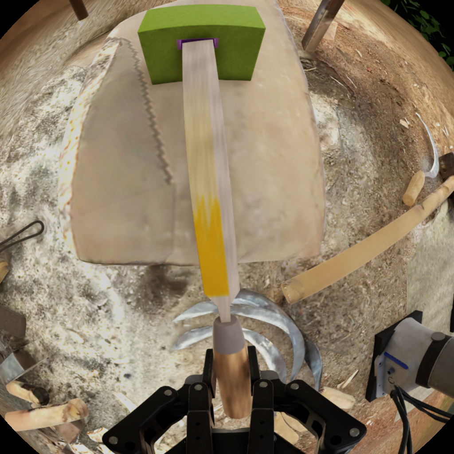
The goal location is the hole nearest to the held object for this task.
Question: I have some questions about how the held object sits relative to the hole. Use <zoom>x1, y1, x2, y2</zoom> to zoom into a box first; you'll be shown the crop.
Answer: <zoom>120, 10, 270, 160</zoom>
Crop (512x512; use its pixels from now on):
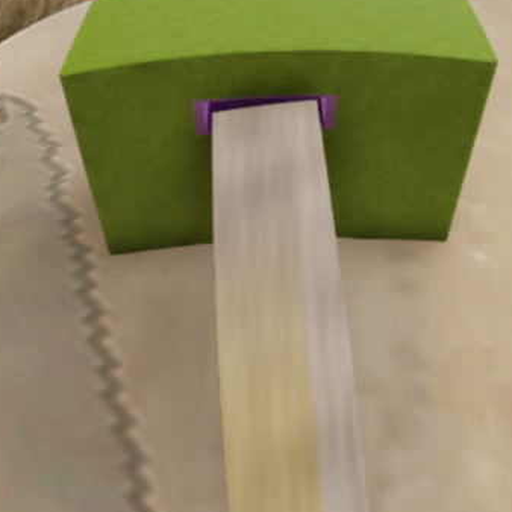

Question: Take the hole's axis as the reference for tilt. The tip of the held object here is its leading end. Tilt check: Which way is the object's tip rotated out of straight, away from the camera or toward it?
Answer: The tip is rotated 13° toward the camera.

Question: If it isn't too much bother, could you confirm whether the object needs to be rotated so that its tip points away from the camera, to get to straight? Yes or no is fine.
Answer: Yes

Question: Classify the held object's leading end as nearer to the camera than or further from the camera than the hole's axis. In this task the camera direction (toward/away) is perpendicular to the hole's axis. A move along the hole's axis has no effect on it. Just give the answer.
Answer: nearer

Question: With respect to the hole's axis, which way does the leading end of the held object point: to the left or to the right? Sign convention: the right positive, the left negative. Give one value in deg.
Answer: -2

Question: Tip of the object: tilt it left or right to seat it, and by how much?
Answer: Right by 2°

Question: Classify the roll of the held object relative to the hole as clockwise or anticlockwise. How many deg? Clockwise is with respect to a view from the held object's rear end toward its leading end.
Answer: anticlockwise, 5 degrees

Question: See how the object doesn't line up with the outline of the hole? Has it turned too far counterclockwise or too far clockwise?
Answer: counterclockwise

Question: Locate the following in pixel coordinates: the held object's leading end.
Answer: (265, 111)

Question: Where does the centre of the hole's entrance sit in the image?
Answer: (264, 113)

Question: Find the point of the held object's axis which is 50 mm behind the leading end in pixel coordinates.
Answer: (279, 302)

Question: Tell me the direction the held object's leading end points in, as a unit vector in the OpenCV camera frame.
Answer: [-0.10, -0.99, -0.14]

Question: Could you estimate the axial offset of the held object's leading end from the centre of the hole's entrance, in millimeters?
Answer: 6 mm

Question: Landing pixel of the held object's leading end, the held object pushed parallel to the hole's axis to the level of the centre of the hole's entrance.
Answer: (265, 99)
